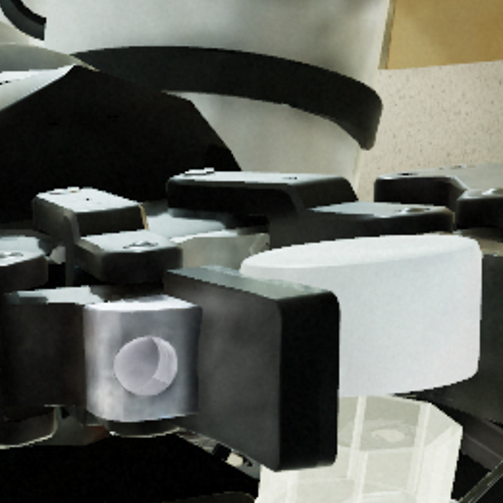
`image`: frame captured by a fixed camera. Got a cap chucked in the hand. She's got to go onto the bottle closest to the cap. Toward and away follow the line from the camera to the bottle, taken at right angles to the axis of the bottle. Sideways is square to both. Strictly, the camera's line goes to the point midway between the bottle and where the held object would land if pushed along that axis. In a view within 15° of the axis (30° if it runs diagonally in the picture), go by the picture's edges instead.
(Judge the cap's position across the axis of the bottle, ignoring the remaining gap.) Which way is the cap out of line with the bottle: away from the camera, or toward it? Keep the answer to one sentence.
It is out of line away from the camera.

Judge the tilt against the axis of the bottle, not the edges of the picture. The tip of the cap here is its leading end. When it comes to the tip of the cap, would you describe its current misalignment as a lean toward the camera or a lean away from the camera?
Toward

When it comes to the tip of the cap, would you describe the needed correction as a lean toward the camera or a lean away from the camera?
Away

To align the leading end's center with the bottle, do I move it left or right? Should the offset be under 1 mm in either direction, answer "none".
Right

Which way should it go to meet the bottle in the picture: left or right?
Right
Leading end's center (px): (356, 375)
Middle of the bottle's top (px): (363, 421)
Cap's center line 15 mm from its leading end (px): (356, 263)
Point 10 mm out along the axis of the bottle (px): (373, 350)
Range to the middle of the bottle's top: 22.3 cm
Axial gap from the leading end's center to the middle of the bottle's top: 5.6 mm
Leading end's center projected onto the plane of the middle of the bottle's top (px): (350, 414)
